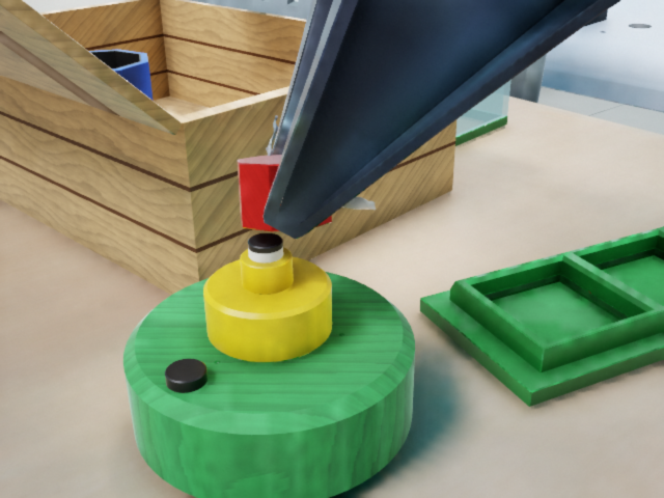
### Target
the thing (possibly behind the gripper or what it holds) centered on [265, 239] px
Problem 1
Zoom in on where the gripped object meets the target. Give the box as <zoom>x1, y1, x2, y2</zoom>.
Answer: <zoom>200, 150, 360, 310</zoom>
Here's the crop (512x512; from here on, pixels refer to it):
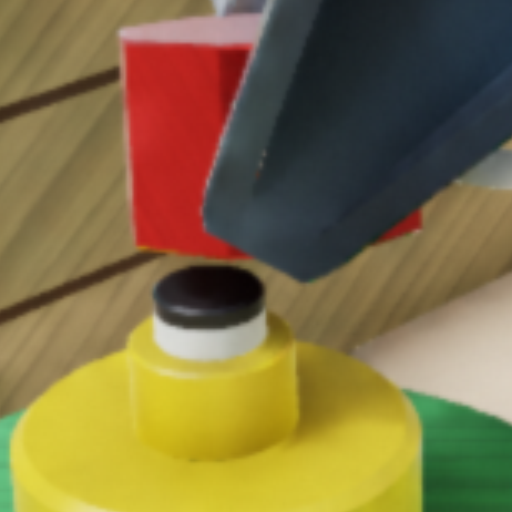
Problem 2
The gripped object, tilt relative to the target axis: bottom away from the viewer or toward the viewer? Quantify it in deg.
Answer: toward, 14°
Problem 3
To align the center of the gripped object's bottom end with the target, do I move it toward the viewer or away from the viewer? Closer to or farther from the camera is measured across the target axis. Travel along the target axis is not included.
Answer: toward
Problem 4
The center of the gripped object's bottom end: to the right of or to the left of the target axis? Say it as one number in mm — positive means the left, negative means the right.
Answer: -4.8
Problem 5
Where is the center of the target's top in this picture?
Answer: (208, 286)
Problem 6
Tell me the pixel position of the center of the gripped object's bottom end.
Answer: (273, 233)
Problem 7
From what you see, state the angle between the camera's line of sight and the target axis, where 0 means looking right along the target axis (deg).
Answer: 64°
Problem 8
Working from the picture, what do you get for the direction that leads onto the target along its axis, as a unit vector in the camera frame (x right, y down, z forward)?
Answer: [0.01, 0.89, 0.45]
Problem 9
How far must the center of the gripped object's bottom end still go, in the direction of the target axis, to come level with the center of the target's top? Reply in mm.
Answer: 3.1 mm
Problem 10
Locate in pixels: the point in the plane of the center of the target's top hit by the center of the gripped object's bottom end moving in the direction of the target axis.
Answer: (275, 273)
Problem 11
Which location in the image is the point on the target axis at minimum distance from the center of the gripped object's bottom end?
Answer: (206, 246)
